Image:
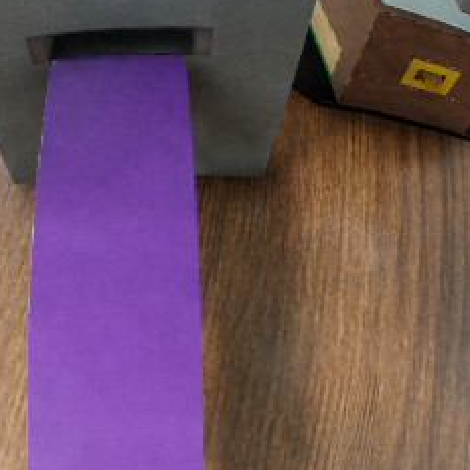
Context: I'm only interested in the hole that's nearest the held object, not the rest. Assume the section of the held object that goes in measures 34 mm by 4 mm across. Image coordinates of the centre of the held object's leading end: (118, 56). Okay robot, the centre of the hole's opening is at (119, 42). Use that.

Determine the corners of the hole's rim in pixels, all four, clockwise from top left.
(41, 38), (196, 29), (195, 53), (47, 60)

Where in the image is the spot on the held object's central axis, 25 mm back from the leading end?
(116, 123)

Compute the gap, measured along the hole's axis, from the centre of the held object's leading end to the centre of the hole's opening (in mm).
1.7

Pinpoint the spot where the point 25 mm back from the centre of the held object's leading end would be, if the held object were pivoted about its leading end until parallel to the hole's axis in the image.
(116, 117)

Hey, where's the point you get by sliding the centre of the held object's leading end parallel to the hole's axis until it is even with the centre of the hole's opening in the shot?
(118, 52)

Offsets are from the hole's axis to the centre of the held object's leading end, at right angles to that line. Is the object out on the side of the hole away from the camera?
Yes

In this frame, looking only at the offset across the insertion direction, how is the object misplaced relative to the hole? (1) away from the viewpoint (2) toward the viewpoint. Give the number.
1

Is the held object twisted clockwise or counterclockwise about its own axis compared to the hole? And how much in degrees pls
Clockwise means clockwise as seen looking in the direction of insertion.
3° clockwise

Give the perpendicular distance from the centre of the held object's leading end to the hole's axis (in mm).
3.6
